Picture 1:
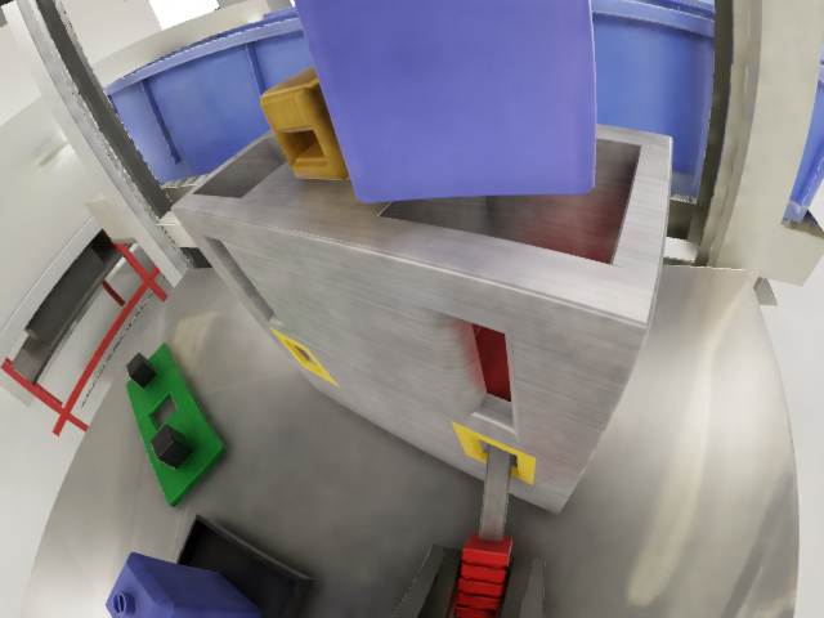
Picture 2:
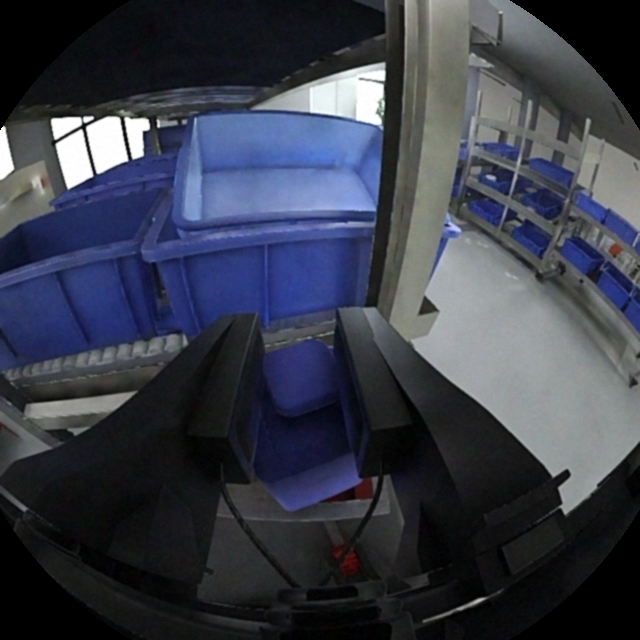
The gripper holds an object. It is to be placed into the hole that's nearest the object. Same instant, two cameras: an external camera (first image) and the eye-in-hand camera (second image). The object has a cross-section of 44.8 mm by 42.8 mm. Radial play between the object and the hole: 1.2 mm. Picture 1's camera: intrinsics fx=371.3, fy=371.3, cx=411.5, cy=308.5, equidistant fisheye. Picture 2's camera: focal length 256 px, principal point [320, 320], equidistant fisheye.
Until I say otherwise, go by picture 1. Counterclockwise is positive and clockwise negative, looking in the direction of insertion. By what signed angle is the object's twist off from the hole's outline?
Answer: +21°

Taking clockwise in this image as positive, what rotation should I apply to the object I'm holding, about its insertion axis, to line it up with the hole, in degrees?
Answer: +21°

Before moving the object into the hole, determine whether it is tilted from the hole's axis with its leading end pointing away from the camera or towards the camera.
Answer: towards

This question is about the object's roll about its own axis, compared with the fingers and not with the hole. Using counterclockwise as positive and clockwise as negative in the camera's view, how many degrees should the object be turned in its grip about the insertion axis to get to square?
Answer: -20°

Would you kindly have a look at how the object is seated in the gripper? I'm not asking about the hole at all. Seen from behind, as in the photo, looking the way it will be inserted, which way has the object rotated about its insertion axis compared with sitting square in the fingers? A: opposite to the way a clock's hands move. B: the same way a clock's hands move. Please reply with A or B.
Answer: A

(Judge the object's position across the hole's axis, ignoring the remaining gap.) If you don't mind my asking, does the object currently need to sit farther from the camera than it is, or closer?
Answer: closer

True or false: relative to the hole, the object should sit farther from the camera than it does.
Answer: False
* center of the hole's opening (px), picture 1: [522, 171]
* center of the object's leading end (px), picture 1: [478, 152]
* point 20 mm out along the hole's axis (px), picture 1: [510, 84]
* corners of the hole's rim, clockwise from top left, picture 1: [378, 215], [471, 126], [640, 144], [610, 263]
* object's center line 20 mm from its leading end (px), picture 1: [464, 64]
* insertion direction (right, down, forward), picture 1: [0.26, 0.64, 0.72]
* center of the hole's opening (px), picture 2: [327, 464]
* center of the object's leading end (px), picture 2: [310, 465]
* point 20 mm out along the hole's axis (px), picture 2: [328, 456]
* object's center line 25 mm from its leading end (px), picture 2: [309, 449]
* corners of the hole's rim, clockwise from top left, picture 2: [286, 429], [364, 426], [373, 498], [286, 503]
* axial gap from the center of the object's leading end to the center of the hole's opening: 4 mm
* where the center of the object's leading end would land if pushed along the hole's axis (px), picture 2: [310, 466]
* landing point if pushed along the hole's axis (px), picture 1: [481, 168]
